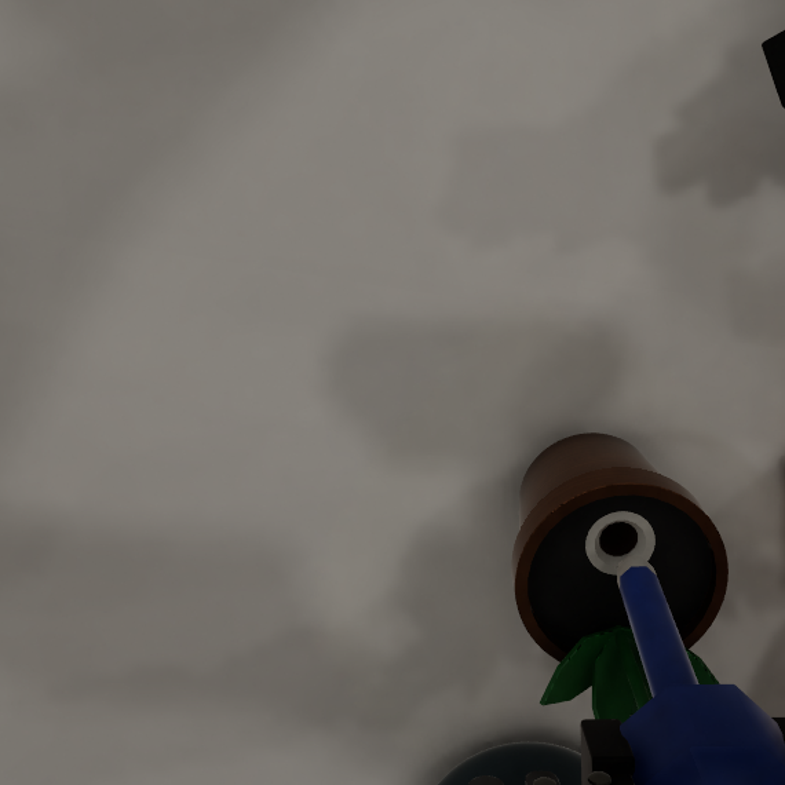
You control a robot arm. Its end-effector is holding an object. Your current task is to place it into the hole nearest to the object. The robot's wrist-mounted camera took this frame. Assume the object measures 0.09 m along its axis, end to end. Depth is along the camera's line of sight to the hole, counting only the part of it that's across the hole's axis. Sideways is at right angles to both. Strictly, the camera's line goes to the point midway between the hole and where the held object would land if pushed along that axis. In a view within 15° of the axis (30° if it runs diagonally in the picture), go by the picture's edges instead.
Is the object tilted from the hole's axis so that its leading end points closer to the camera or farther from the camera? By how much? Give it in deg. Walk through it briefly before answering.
If it were straight, the object would be seen about 35° from end-on
It's seen about 34° from end-on
Its tail end leans 35 - 34 = 1° closer to the camera, so its leading end points farther from the camera
Answer: farther, 1°
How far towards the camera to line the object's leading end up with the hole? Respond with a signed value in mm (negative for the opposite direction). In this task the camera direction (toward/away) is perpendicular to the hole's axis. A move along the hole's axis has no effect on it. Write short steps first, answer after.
Leading end at [633, 568], hole at [620, 543]
Gap along the axis ≈ 24.2 mm
Pushed straight in, it lands at [613, 523]
Its miss has a component of 20.9 px closer to the camera
Scale that way ≈ 2.87 px/mm
Offset = 20.9 / 2.87 = 7.3 mm
Answer: -7.3
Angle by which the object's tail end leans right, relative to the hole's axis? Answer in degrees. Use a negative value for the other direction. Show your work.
Leading end at [633, 568]
50 mm back along its center line: [677, 696]
If it were straight, that would be at [688, 695]
The difference has a component of 10.4 px left
At about 4.49 px/mm, that's 10.4 / 4.49 = 2.3 mm
Its tail end leans asin(2.3 / 50) = 3° that way, so its leading end points right
Answer: -3
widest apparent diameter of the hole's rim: 48 px
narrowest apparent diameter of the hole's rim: 43 px
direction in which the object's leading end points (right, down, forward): [-0.01, -0.22, 0.97]
